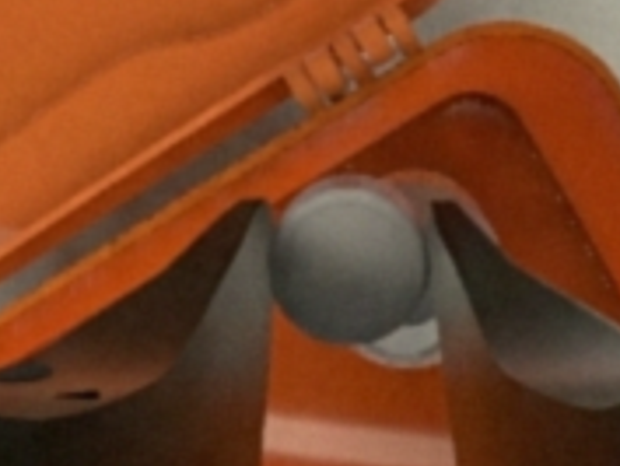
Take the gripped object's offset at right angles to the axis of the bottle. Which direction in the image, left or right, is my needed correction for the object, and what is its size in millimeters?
Right, 9.9 mm

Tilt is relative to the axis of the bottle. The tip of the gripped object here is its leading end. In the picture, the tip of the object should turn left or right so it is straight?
right

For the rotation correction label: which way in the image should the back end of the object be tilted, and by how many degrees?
Left, 4°

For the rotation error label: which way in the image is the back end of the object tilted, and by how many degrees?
Right, 4°

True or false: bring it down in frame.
True
